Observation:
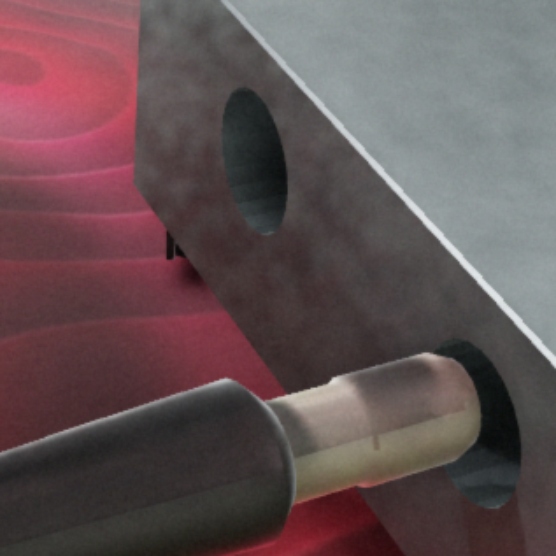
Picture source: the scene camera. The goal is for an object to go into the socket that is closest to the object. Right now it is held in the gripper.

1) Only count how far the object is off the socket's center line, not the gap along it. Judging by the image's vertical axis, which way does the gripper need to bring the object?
Down

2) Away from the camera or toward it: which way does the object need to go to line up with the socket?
away
